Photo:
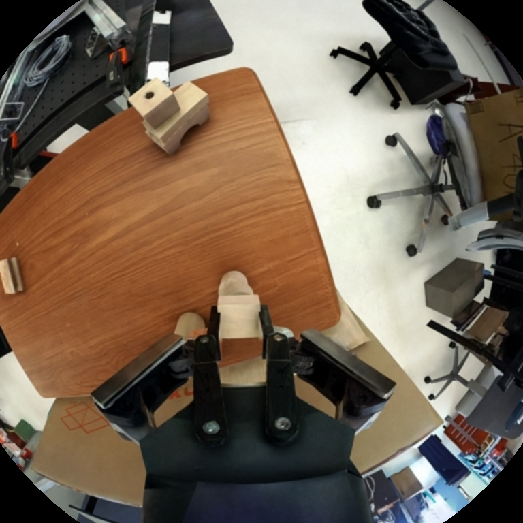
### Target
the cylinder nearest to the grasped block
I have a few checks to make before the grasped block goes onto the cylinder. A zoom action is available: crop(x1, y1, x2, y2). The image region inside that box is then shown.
crop(180, 260, 280, 360)
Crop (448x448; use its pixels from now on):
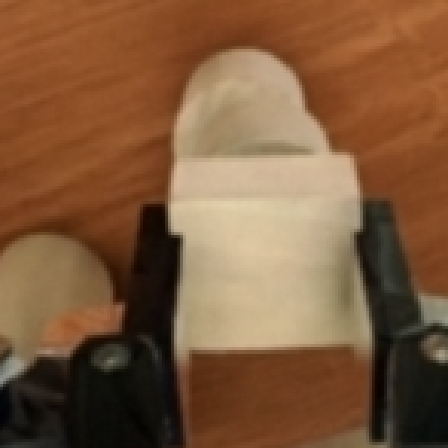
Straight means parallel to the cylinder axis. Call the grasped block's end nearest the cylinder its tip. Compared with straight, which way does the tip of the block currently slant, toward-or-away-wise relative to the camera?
Toward the camera
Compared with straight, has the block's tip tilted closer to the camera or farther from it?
Closer to the camera.
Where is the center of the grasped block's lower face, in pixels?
(266, 230)
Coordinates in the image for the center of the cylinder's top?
(265, 215)
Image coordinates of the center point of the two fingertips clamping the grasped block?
(267, 250)
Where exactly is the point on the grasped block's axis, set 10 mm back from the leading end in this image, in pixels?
(267, 262)
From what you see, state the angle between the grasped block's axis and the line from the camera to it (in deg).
31.4
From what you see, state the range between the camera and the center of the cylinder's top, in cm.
17.6 cm
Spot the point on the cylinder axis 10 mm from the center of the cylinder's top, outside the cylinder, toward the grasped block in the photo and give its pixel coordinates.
(266, 236)
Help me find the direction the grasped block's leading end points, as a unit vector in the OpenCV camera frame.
[-0.11, -0.31, 0.94]
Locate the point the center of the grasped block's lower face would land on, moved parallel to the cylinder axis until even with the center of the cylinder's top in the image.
(265, 215)
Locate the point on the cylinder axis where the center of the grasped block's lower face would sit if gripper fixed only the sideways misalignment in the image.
(265, 231)
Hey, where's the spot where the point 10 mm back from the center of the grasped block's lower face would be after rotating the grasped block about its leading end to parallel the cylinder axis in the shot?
(267, 253)
